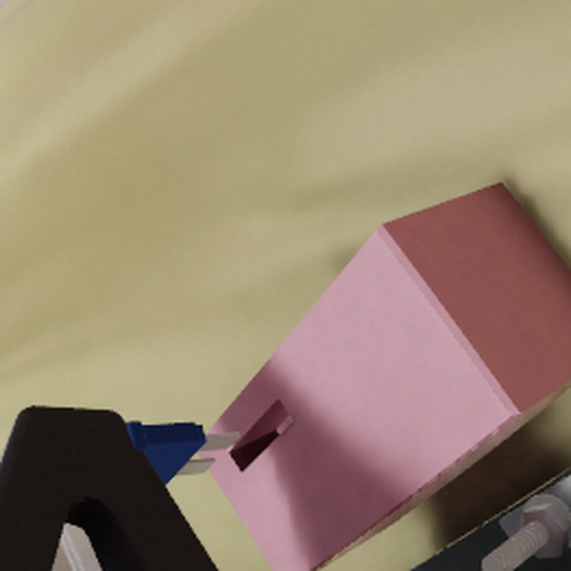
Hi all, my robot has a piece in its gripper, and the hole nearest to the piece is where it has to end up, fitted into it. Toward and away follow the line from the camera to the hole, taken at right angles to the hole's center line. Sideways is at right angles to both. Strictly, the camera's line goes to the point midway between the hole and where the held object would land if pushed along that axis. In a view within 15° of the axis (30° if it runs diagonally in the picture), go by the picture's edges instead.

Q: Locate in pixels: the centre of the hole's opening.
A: [259, 437]
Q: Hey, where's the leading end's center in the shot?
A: [221, 453]
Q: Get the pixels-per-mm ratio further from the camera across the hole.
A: 3.8
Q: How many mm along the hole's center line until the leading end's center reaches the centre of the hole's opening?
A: 8 mm
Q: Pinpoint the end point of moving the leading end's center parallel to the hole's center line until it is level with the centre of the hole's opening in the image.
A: [260, 434]
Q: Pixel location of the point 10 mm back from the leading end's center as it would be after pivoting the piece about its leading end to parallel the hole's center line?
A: [169, 478]
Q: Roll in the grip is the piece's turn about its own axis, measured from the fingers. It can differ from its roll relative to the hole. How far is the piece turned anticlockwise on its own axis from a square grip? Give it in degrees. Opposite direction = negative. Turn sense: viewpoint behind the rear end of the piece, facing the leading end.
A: +1
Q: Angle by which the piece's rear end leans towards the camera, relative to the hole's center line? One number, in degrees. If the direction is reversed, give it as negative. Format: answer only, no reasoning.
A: -4
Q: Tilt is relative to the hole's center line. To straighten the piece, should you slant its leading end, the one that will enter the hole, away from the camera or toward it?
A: away
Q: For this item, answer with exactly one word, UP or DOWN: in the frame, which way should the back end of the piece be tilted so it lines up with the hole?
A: DOWN
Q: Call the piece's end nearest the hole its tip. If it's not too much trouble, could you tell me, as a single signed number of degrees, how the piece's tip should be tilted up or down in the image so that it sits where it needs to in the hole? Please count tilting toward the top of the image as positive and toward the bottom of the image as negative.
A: +18°
